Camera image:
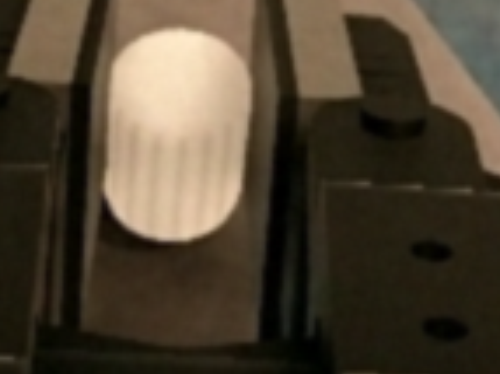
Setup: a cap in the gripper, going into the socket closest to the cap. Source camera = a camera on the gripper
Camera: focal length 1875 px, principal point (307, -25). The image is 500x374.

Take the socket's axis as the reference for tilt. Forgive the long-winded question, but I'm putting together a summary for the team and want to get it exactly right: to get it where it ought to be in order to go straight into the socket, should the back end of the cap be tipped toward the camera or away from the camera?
Away
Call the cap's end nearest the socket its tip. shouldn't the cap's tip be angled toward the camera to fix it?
yes
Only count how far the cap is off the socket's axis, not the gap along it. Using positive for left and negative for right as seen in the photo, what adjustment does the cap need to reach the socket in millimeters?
+3.2 mm
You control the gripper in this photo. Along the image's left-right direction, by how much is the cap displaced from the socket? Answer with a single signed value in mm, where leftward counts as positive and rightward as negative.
-3.2 mm
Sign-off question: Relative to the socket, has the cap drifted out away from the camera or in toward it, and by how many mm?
In toward the camera, 4.2 mm
